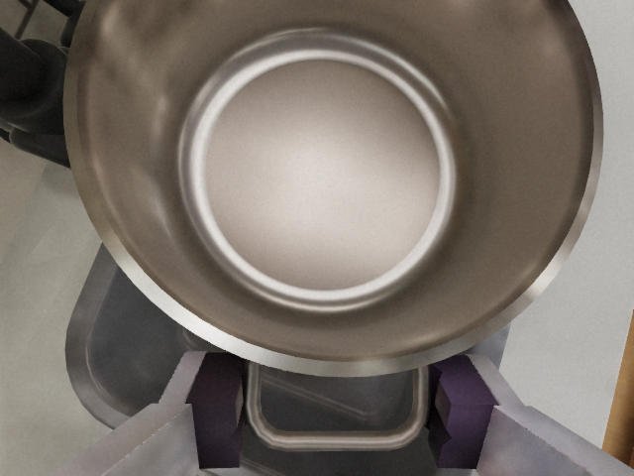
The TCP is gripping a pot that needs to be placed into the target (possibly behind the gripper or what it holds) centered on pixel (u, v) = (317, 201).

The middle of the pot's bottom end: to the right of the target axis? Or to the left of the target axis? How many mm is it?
right, 6.4 mm

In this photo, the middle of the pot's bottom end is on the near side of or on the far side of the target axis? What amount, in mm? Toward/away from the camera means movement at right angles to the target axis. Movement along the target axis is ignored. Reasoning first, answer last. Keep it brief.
Leading end at x=324, y=171, target at x=317, y=201
Gap along the axis ≈ 22.9 mm
Pushed straight in, it lands at x=328, y=189
Its miss has a component of 8.7 px to the far side
Scale that way ≈ 2.15 px/mm
Offset = 8.7 / 2.15 = 4.0 mm
Final answer: far side, 4.0 mm

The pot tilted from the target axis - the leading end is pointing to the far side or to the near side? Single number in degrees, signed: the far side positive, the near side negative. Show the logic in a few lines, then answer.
Leading end at x=324, y=171
50 mm back along its center line: x=345, y=106
If it were straight, that would be at x=309, y=98
The difference has a component of 16.4 px to the near side
At about 3.86 px/mm, that's 16.4 / 3.86 = 4.2 mm
Its rear end leans asin(4.2 / 50) = 5° that way, so its leading end points to the far side
Final answer: 5

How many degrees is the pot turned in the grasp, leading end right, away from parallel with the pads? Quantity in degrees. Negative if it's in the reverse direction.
-2

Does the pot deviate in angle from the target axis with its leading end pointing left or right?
left

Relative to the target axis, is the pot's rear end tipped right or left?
right
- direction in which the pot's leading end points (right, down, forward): [-0.08, 0.11, 0.99]
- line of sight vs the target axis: 16°
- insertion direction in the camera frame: [0.10, 0.16, 0.98]
